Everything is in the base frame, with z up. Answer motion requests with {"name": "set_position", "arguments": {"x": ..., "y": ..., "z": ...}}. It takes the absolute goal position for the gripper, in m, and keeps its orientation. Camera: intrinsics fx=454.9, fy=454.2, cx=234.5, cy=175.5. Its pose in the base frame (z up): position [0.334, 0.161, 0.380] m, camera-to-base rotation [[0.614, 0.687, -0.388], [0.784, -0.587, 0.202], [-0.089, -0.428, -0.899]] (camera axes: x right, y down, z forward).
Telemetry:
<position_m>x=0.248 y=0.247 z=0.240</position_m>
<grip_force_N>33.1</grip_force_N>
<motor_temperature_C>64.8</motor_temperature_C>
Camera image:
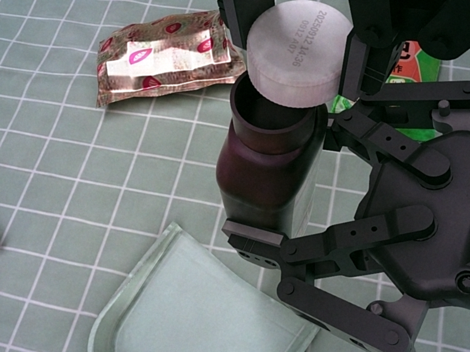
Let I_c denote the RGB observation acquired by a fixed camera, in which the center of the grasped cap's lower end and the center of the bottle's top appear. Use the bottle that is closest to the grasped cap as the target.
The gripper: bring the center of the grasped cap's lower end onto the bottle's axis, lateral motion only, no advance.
{"name": "set_position", "arguments": {"x": 0.251, "y": 0.231, "z": 0.240}}
